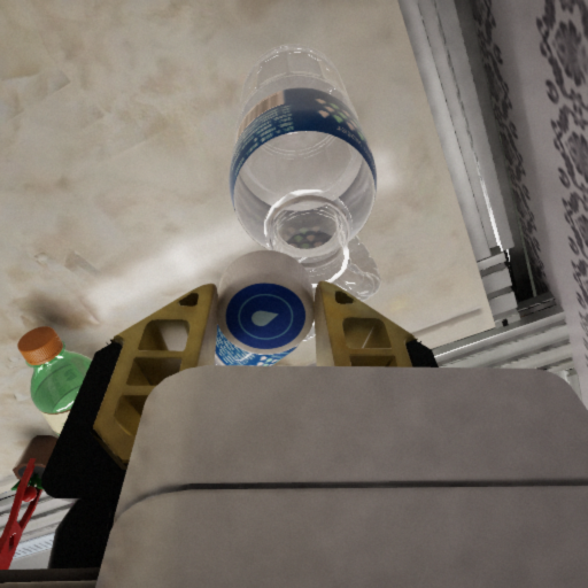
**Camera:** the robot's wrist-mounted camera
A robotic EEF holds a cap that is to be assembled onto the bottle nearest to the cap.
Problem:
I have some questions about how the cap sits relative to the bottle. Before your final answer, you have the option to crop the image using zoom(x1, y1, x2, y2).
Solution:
zoom(120, 130, 400, 410)
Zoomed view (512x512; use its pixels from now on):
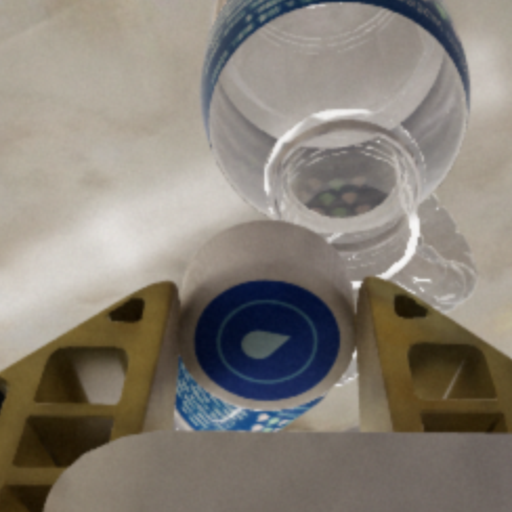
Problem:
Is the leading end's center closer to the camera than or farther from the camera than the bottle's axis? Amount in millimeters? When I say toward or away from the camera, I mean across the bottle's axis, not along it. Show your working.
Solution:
Leading end at (267, 296), bottle at (350, 236)
Gap along the axis ≈ 11.7 mm
Pushed straight on, it lands at (268, 256)
Its miss has a component of 16.6 px farther from the camera
Scale that way ≈ 4.22 px/mm
Offset = 16.6 / 4.22 = 3.9 mm
Answer: Farther, 3.9 mm
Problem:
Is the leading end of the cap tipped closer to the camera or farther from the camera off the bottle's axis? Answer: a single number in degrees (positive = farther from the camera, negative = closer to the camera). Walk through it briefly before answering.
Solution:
If it were straight, the cap would be seen about 40° from end-on
It's seen about 31° from end-on
Its rear end leans 40 - 31 = 9° closer to the camera, so its leading end points farther from the camera
Answer: 9
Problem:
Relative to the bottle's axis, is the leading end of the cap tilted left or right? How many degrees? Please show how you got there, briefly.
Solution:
Leading end at (267, 296)
10 mm back along its center line: (267, 325)
If it were straight, that would be at (267, 333)
The difference has a component of 0.6 px right
At about 5.82 px/mm, that's 0.6 / 5.82 = 0.1 mm
Its rear end leans asin(0.1 / 10) = 1° that way, so its leading end points left
Answer: Left, 1 deg
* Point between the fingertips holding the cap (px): (268, 288)
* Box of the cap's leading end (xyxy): [182, 219, 352, 365]
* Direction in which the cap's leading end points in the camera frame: [-0.05, -0.52, 0.86]
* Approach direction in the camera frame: [-0.04, -0.65, 0.76]
